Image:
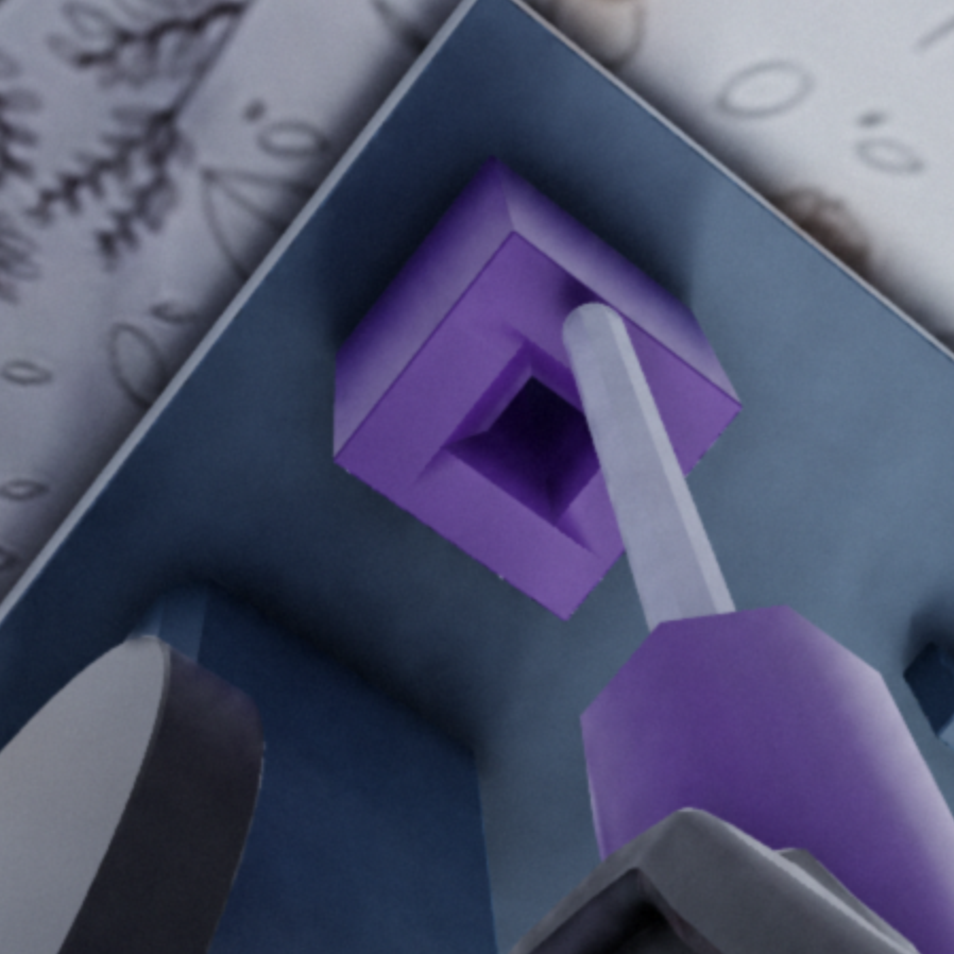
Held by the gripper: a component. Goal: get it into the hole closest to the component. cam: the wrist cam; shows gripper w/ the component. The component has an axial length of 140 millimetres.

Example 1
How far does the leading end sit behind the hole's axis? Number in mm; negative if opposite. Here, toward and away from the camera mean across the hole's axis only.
-8.8

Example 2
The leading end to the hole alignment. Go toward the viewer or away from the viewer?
away

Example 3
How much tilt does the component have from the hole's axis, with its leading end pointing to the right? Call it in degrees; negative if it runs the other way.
+0.3

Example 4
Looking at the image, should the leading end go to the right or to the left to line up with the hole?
left

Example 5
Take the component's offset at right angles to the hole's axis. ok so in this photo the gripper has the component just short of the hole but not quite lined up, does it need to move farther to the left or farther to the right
farther to the left

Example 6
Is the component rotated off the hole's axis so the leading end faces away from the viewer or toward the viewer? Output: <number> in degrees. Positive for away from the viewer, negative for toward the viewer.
-0.7
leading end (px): [591, 326]
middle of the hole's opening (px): [540, 433]
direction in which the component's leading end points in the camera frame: [-0.19, -0.39, 0.90]
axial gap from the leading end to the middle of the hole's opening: 2.7 mm
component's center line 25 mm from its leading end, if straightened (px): [621, 409]
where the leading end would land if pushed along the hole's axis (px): [588, 318]
